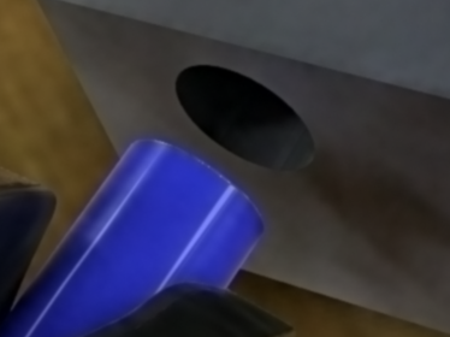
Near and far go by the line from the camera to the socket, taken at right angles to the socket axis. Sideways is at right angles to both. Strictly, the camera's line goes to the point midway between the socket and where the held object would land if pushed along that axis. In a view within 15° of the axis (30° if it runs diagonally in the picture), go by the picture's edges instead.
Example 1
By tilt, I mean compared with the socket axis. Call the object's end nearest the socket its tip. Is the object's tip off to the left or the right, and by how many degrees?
The right, 2°
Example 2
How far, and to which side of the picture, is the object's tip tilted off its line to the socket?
2° to the right
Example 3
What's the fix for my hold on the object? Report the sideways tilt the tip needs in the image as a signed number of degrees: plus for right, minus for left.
-2°
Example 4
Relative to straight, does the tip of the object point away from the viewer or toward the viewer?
toward
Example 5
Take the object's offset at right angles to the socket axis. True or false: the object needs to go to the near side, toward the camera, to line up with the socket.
False
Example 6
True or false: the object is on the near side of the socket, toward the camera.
True
